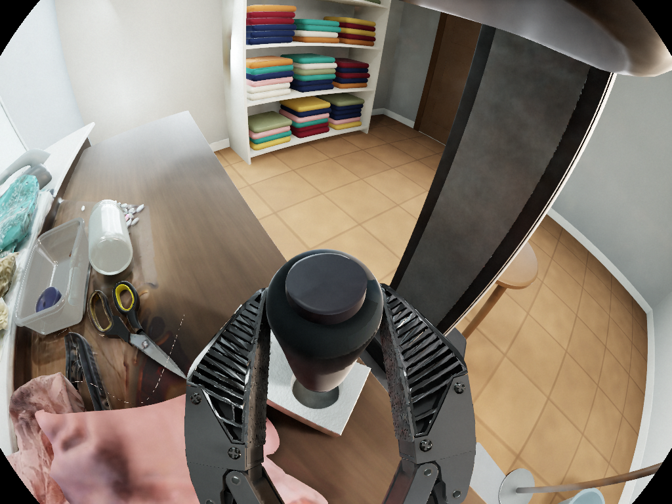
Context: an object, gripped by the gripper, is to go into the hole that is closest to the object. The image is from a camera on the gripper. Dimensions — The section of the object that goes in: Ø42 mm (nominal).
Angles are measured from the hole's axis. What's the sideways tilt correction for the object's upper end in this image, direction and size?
Right, 2°
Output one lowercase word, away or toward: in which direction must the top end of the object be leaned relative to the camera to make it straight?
away
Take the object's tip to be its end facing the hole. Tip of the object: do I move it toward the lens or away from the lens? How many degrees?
Toward the lens, 3°
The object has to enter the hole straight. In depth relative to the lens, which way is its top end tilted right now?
Toward the lens
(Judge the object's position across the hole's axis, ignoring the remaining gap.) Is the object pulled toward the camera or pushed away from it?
pushed
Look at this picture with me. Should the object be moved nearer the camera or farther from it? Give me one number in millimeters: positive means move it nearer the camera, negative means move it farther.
+9 mm
